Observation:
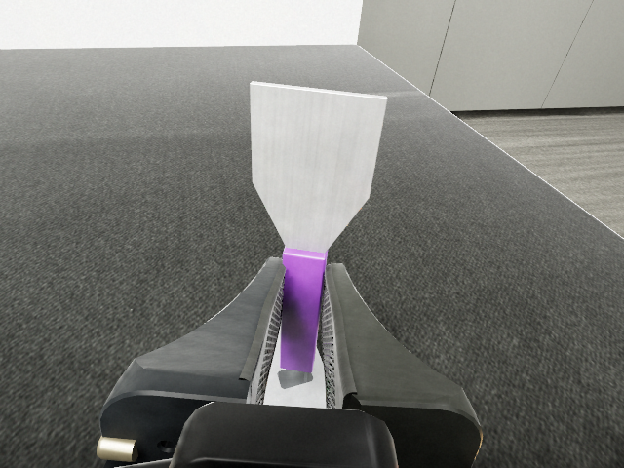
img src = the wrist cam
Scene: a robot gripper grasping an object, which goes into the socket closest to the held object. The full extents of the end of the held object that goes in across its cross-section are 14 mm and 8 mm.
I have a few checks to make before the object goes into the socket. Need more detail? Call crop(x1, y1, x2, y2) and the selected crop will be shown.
crop(230, 270, 360, 400)
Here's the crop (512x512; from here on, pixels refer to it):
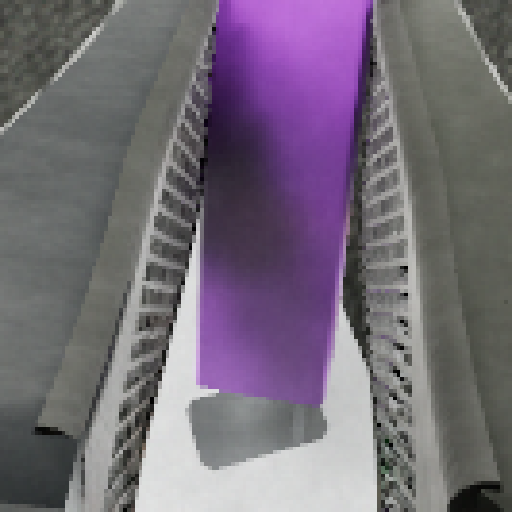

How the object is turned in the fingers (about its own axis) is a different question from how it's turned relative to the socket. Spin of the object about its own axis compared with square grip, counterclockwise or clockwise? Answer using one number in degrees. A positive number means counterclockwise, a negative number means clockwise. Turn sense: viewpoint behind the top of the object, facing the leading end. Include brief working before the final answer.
Across its leading end, its midline runs from (199, 359) to (329, 380)
Square in the fingers, that would run from (198, 365) to (330, 374)
So it's rolled about 6° clockwise
Final answer: -6

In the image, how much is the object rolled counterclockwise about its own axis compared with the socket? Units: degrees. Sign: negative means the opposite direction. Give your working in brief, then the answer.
Across its leading end, its midline runs from (199, 359) to (329, 380)
Matched to the socket, that would run from (200, 386) to (326, 353)
So it's rolled about 27° clockwise
Final answer: -27

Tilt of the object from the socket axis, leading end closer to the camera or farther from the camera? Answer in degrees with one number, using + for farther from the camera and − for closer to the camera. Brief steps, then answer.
If it were straight, the object would be seen about 30° from end-on
It's seen about 35° from end-on
Its top leans 35 - 30 = 5° farther from the camera, so its leading end points closer to the camera
Final answer: -5

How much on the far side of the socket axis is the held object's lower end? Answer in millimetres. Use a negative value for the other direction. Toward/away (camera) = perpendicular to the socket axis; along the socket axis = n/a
-0.2
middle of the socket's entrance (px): (257, 419)
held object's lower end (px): (264, 369)
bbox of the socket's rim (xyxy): [183, 367, 332, 473]
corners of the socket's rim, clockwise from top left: (183, 401), (307, 367), (332, 436), (203, 473)
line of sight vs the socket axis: 28°
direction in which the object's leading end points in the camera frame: [-0.07, 0.80, 0.59]
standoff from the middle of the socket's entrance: 10.8 mm
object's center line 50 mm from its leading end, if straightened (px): (291, 58)
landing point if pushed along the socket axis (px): (260, 420)
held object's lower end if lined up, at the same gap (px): (261, 367)
